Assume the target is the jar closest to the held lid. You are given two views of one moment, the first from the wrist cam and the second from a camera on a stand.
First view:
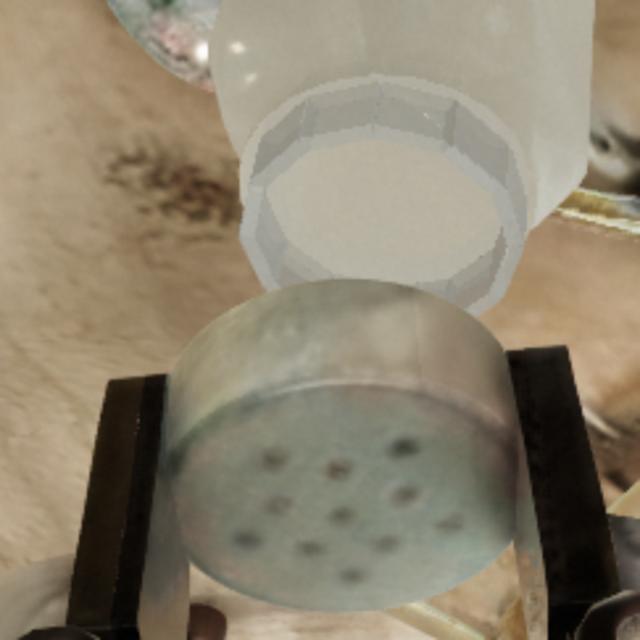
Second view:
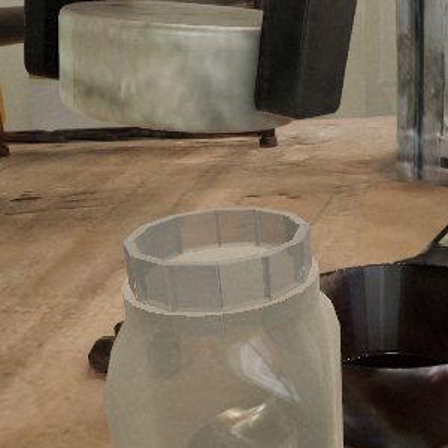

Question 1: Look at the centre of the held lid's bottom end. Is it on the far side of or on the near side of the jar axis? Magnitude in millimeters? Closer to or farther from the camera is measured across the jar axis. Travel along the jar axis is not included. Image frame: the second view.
2.5 mm to the near side
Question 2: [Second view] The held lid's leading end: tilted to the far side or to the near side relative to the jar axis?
far side
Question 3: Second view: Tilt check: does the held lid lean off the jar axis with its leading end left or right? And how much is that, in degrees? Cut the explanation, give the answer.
9 degrees left
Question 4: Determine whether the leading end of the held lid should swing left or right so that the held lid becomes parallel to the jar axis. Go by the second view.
right
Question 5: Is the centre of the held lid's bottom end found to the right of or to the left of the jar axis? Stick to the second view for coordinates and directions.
left
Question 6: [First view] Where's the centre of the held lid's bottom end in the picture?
[339, 407]
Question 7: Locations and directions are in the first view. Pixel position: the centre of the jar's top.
[378, 242]
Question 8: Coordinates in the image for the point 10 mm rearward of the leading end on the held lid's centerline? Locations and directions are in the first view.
[342, 470]
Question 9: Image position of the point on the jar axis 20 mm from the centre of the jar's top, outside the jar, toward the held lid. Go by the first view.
[359, 358]
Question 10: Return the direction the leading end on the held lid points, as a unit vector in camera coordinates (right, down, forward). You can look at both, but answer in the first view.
[0.00, -0.74, 0.68]
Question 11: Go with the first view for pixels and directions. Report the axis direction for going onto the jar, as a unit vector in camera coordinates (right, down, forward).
[0.15, -0.77, 0.62]
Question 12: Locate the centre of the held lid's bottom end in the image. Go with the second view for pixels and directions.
[181, 108]
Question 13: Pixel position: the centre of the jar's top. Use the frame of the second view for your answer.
[216, 232]
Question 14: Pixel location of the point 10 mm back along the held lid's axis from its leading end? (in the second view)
[183, 48]
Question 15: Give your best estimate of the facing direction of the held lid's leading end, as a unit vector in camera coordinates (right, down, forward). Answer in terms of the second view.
[-0.08, 0.91, 0.42]
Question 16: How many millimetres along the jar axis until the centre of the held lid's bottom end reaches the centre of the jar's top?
24.0 mm
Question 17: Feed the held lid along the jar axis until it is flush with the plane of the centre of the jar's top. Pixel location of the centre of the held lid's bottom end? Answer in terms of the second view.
[195, 238]
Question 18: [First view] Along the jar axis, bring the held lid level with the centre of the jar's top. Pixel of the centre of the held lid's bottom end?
[364, 266]
